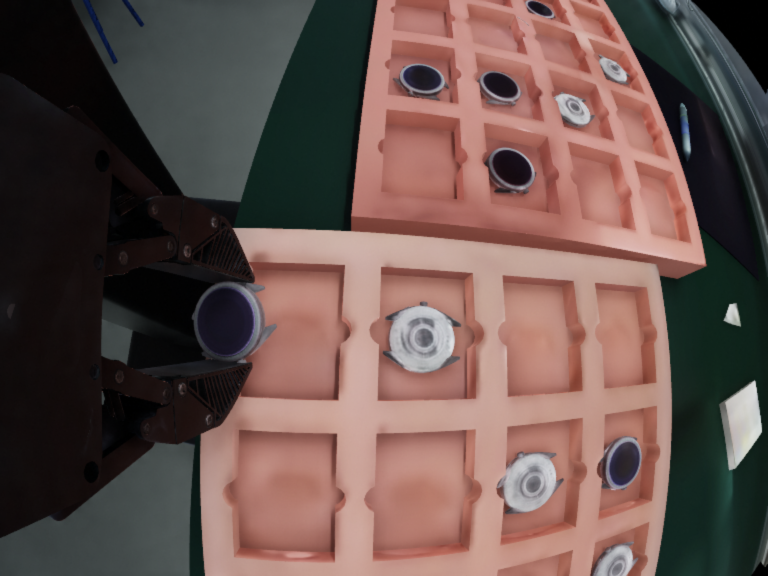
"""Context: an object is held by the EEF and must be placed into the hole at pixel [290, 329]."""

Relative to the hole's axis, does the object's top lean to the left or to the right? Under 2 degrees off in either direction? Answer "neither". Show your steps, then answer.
Lower end at (233, 322)
10 mm back along its center line: (224, 321)
If it were straight, that would be at (229, 318)
The difference has a component of 4.5 px to the left
At about 1.83 px/mm, that's 4.5 / 1.83 = 2.5 mm
Its top leans asin(2.5 / 10) = 14° that way, so its lower end points to the right
So: Left

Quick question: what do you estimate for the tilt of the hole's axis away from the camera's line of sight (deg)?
11

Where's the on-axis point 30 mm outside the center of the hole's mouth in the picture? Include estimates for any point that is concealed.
(284, 320)

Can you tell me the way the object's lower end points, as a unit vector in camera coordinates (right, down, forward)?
[0.11, 0.11, 0.99]

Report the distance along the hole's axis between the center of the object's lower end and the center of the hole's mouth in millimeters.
Unclear when looking along the axis: probably 7 to 30 mm. A look from the side would settle it.

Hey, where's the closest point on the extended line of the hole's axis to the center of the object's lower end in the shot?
(287, 324)

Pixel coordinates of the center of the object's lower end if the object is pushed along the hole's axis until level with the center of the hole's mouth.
(240, 326)
